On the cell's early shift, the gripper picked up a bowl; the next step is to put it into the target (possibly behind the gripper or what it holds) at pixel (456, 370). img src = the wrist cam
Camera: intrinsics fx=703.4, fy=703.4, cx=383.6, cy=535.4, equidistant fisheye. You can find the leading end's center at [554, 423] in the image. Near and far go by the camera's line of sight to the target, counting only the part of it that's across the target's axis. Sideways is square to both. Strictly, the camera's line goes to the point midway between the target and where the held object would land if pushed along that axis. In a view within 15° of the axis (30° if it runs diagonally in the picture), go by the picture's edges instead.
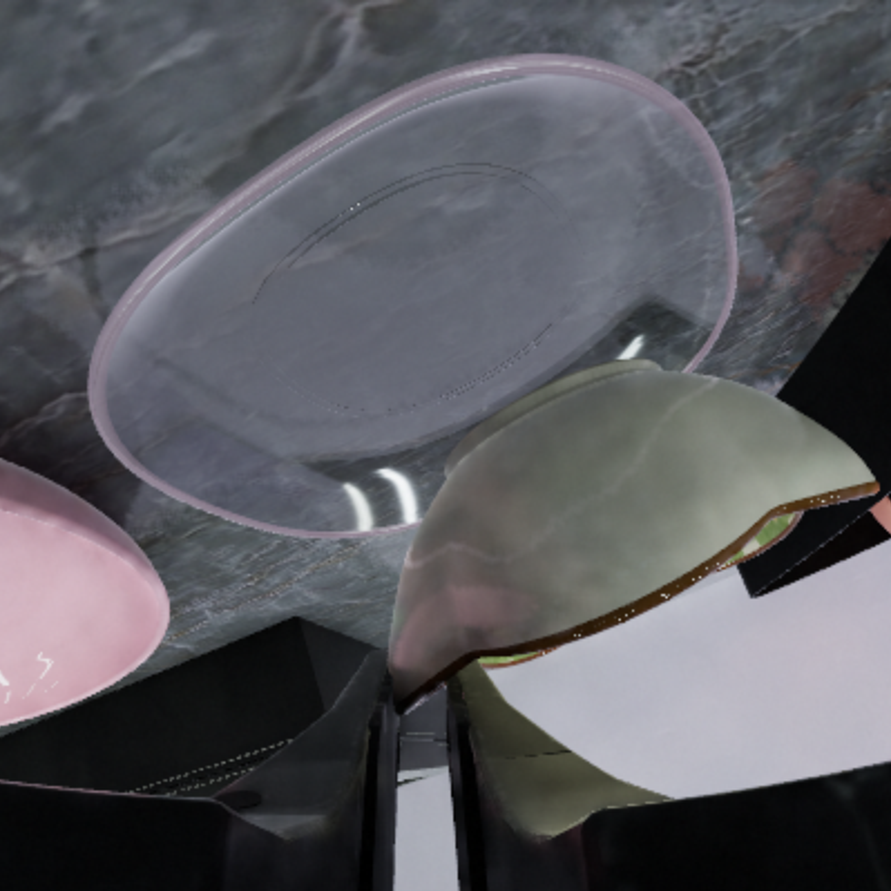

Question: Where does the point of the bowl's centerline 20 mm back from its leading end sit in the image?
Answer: [596, 509]
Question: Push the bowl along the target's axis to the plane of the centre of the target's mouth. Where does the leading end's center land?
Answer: [516, 347]
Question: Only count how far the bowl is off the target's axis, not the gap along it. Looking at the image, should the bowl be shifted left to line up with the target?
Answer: Yes
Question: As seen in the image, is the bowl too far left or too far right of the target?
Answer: Too far right
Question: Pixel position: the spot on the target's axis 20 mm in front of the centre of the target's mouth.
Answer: [489, 445]
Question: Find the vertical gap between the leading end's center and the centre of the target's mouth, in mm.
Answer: 20.8
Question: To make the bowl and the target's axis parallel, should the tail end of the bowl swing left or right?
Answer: left
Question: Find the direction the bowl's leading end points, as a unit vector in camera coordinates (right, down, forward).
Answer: [-0.37, -0.90, 0.24]
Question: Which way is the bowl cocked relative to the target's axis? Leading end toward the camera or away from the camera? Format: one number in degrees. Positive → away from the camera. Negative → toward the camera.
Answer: -9
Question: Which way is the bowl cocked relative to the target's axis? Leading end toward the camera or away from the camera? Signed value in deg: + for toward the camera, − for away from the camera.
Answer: 9
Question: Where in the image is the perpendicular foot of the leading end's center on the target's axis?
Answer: [490, 448]
